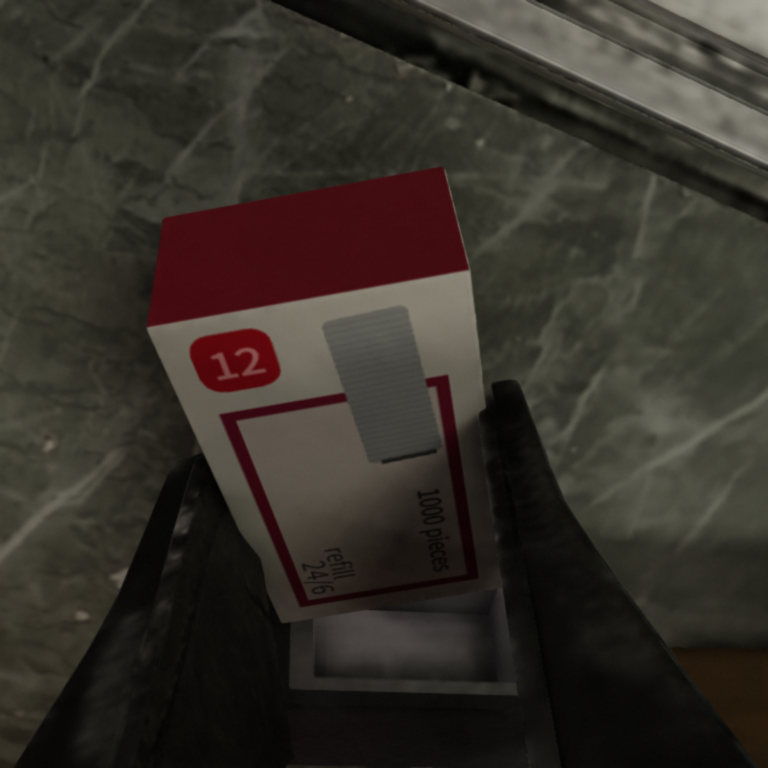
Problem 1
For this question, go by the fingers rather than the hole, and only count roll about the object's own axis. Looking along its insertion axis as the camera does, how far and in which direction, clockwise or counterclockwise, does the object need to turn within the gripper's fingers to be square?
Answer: It needs to turn 5° clockwise in the fingers.

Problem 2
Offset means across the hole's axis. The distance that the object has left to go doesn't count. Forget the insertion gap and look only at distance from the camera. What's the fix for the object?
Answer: Move it away from the camera.

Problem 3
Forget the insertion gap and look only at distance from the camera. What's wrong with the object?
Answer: Too close to the camera.

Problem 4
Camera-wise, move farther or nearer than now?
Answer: Farther

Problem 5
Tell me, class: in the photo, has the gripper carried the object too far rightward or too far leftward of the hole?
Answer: It has carried it too far leftward.

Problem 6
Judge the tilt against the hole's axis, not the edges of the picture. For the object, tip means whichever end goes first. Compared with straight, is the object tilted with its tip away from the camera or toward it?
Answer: It's tilted with its tip away from the camera.

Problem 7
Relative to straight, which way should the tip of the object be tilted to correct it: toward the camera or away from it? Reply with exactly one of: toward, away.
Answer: toward

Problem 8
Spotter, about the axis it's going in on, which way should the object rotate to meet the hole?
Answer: Clockwise

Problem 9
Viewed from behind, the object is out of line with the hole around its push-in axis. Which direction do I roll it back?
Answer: Clockwise

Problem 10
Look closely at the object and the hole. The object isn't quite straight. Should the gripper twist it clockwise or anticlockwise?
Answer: clockwise

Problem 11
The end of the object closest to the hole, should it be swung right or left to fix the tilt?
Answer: It should be swung left.

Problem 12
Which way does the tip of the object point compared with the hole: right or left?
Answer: Right

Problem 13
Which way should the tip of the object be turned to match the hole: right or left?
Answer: Left
